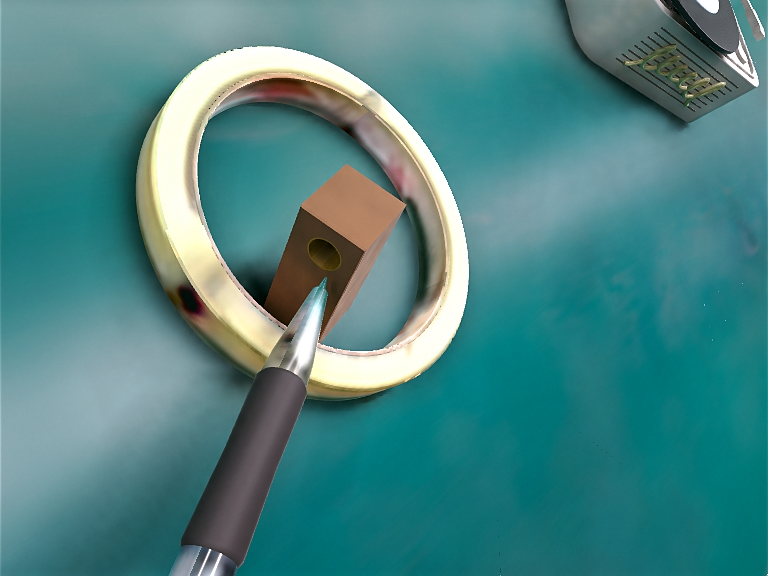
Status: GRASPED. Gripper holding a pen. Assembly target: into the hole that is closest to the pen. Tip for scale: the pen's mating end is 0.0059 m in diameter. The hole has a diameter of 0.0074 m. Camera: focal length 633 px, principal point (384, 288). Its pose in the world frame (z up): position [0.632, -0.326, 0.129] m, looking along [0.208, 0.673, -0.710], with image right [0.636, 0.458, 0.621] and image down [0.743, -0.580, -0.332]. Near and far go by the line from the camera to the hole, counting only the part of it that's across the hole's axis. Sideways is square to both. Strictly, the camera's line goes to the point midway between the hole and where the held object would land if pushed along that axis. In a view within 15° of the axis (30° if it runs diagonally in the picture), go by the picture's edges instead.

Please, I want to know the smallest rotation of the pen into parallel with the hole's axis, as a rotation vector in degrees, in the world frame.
[6, 0, -14]
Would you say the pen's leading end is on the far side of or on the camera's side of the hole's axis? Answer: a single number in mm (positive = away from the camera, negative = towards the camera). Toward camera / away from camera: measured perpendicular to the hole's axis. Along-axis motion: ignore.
1.7
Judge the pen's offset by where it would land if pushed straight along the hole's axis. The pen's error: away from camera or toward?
Away from the camera.
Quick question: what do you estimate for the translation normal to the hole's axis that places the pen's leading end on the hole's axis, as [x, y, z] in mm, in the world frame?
[-3.7, 0.0, 1.1]
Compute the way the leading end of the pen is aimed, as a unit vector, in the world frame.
[-0.24, 0.97, -0.10]
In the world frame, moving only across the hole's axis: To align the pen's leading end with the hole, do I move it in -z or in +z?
+z
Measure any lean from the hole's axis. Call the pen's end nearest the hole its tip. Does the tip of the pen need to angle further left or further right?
Further right
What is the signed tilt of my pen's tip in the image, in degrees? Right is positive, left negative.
-15°
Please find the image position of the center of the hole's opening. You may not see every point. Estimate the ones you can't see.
(324, 254)
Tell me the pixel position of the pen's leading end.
(325, 278)
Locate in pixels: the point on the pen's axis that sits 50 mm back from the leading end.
(228, 510)
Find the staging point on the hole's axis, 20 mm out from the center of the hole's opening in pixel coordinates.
(266, 314)
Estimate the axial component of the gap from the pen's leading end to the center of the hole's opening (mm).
2.9 mm
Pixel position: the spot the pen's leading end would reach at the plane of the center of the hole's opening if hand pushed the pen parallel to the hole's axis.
(333, 270)
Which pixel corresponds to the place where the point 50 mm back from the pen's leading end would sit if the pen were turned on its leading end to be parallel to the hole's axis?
(151, 468)
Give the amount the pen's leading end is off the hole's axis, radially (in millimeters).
3.9 mm
